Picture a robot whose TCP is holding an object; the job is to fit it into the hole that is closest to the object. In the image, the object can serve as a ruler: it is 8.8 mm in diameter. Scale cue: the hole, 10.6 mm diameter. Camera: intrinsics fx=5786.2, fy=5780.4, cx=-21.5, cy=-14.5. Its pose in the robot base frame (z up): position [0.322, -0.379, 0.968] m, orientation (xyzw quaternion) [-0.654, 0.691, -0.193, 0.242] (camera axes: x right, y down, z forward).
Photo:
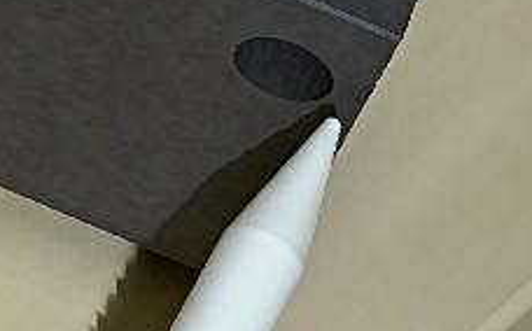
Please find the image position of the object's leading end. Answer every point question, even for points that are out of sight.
(334, 120)

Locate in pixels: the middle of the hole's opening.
(283, 69)

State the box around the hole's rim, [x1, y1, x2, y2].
[233, 37, 333, 101]

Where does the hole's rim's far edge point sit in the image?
(273, 96)

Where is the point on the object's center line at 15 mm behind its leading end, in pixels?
(270, 238)

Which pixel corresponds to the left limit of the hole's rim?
(233, 51)

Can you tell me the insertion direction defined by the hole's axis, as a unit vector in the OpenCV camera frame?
[0.33, -0.78, 0.53]

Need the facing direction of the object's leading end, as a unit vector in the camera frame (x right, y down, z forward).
[0.45, -0.76, 0.47]

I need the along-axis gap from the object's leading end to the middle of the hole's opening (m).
0.0055

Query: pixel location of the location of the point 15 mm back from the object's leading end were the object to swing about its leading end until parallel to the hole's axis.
(289, 241)

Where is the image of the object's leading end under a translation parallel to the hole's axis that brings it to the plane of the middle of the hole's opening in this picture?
(351, 77)

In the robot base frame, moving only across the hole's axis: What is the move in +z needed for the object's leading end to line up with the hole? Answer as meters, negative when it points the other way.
-0.0015

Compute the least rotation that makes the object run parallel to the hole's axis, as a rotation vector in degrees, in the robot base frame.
[1, 2, 8]

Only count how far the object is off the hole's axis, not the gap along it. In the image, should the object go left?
Yes

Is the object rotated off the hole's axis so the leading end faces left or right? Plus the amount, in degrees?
7 deg right

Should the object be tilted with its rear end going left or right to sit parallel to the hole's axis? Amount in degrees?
7 deg right

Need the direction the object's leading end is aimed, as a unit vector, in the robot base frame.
[0.88, -0.48, 0.03]

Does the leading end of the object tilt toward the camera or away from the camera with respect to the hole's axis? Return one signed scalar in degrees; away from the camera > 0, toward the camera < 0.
-4

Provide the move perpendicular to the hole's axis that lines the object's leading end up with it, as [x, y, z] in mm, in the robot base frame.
[2.6, 6.7, -1.5]

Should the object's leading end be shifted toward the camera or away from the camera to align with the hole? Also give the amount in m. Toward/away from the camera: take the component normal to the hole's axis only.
0.0032 m away

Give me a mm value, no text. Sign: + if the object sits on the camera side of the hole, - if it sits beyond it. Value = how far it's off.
3.2
